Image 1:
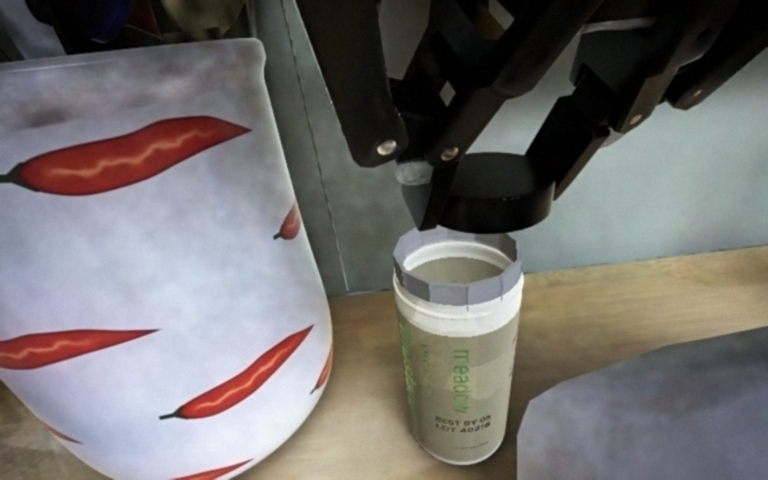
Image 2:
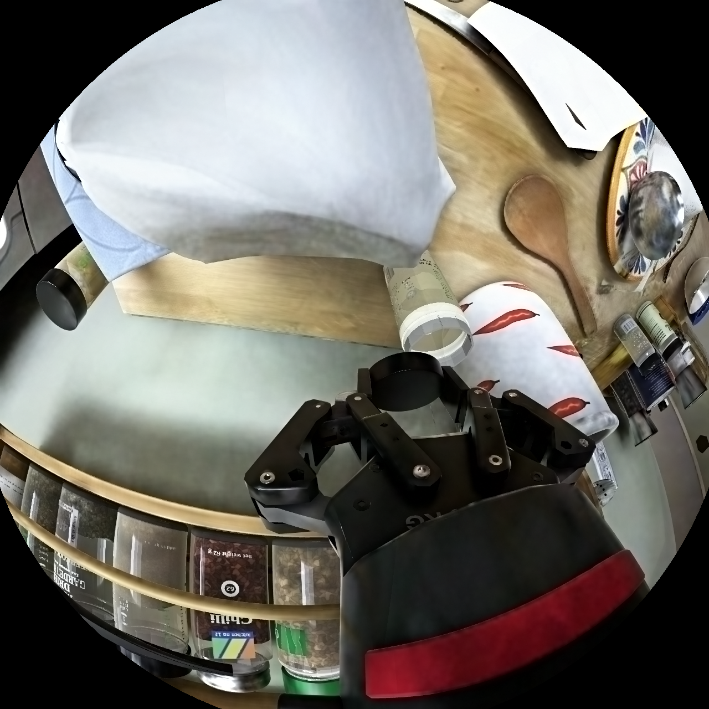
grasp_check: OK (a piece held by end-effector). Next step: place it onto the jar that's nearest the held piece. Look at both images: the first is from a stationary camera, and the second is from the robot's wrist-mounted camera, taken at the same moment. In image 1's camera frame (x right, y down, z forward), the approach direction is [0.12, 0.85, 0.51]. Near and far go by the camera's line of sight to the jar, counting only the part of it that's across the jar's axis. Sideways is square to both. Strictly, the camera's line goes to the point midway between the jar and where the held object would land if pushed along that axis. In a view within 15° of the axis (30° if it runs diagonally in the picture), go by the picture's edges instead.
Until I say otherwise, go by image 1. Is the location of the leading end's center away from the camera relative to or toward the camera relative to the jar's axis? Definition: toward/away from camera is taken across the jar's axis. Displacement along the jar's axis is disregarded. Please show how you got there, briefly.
Image 1: leading end at (483, 202), jar at (455, 247)
Image 2: leading end at (403, 376), jar at (441, 351)
Let g be the gap along the axis, d the offset away from image 1's camera, and s the offset to the right in image 1
s ≈ 10.2 mm
In image 1 it looks 17.8 mm out along the axis: 0.84 g + 0.54 d - 0.03 s = 17.8
In image 2 it looks -28.3 mm across the axis (right is positive): -0.83 d - 0.56 s = -28.3
Solving: g = 4.1 mm, d = 27.2 mm
Answer: Away

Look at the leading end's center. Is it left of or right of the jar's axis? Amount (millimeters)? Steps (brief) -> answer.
Leading end at (483, 202), jar at (455, 247)
Gap along the axis ≈ 4.1 mm
Pushed straight on, it lands at (483, 211)
Its miss has a component of 27.6 px right
Scale that way ≈ 2.69 px/mm
Offset = 27.6 / 2.69 = 10.3 mm
Answer: Right, 10.3 mm
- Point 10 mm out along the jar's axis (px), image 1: (454, 222)
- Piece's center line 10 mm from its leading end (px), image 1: (484, 179)
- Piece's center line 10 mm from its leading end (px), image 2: (406, 389)
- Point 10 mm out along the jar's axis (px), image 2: (445, 364)
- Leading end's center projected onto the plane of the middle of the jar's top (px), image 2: (402, 371)

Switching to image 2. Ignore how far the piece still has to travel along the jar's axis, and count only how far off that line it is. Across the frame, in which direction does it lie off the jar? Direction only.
left

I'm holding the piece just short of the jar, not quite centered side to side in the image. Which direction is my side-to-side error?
Leftward.
